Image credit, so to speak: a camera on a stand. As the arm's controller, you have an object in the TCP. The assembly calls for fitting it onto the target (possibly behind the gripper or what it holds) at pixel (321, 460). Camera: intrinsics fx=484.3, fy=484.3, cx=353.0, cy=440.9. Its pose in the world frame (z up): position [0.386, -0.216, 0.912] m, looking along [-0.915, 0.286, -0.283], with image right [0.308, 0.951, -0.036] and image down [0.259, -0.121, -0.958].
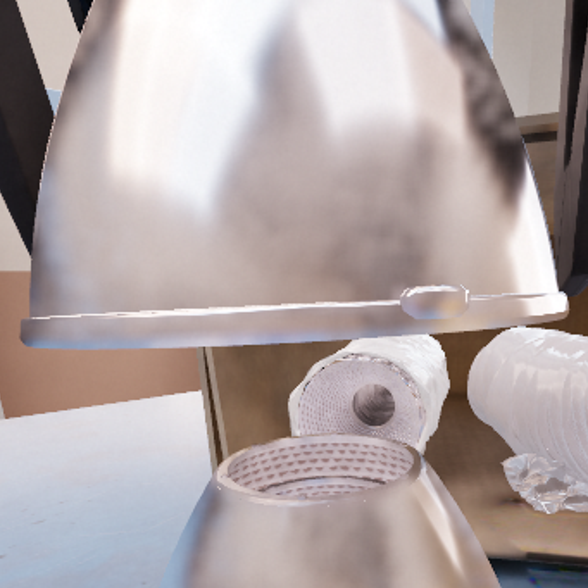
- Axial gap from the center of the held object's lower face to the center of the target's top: 20.4 mm
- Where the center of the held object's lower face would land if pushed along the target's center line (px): (315, 455)
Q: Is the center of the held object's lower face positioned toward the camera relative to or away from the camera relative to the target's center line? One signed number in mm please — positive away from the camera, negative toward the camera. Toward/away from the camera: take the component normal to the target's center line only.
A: +2.7
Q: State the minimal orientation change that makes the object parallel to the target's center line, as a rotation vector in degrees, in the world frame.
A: [0, 1, 0]
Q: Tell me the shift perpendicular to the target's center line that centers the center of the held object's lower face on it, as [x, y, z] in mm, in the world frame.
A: [2.8, 0.3, 0.0]
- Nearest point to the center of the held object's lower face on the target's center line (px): (313, 325)
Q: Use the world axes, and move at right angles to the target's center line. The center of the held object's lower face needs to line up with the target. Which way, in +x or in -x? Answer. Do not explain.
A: +x
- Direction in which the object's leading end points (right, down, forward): [0.05, 0.96, 0.27]
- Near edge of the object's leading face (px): (305, 342)
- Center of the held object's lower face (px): (306, 324)
